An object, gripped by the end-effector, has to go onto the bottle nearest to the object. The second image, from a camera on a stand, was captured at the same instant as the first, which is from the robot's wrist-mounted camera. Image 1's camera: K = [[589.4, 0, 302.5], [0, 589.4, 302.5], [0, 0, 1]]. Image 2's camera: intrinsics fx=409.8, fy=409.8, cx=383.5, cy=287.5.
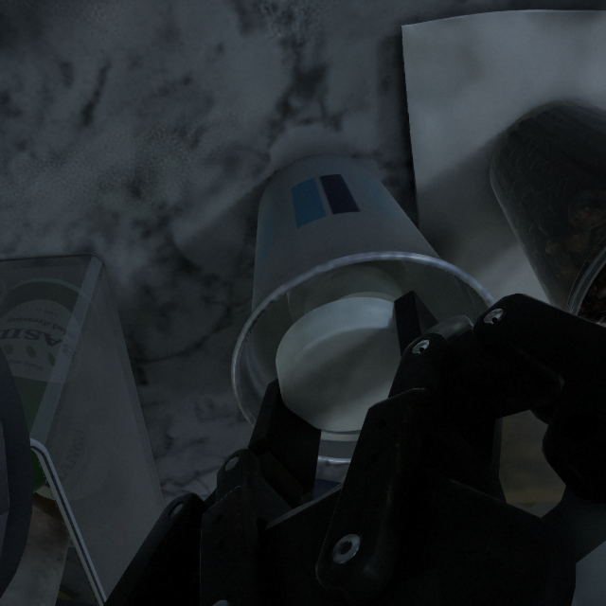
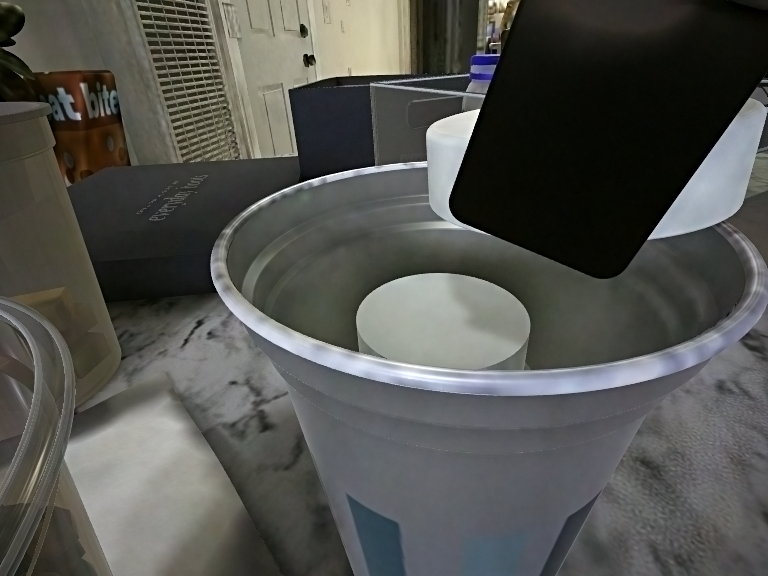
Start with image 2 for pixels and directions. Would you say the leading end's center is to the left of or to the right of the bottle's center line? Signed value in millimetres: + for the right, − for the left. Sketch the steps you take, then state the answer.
Leading end at [565, 192], bottle at [441, 313]
Gap along the axis ≈ 32.2 mm
Pushed straight on, it lands at [539, 341]
Its miss has a component of 100.0 px to the right
Scale that way ≈ 4.59 px/mm
Offset = 100.0 / 4.59 = 21.8 mm
Answer: 21.8

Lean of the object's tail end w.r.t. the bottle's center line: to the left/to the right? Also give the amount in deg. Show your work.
Leading end at [565, 192]
10 mm back along its center line: [571, 131]
If it were straight, that would be at [576, 131]
The difference has a component of 5.0 px to the left
At about 6.73 px/mm, that's 5.0 / 6.73 = 0.7 mm
Its tail end leans asin(0.7 / 10) = 4° that way, so its leading end points to the right
Answer: 4 degrees left

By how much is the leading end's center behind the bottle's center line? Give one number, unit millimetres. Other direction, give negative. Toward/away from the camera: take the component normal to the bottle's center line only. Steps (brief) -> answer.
Image 2: leading end at [565, 192], bottle at [441, 313]
Image 1: leading end at [348, 353], bottle at [361, 335]
Let g be the gap along the axis, d the offset away from image 2's camera, and s the offset to the right in image 2
s ≈ 21.8 mm
In image 2 it looks 21.6 mm out along the axis: 0.83 g + 0.55 d - 0.07 s = 21.6
In image 1 it looks -5.5 mm across the axis (right is positive): -0.86 d - 0.51 s = -5.5
Solving: g = 32.2 mm, d = -6.5 mm
Answer: -6.5
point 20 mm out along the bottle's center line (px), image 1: [371, 370]
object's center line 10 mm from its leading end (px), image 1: [355, 376]
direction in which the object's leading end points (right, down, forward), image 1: [-0.15, -0.63, 0.76]
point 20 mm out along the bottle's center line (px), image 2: [443, 235]
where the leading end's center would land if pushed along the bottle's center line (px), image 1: [333, 295]

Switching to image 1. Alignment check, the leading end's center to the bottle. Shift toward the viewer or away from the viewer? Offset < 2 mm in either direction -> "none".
away

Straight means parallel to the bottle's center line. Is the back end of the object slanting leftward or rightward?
It slants rightward.

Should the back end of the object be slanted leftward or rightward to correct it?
It should be slanted leftward.
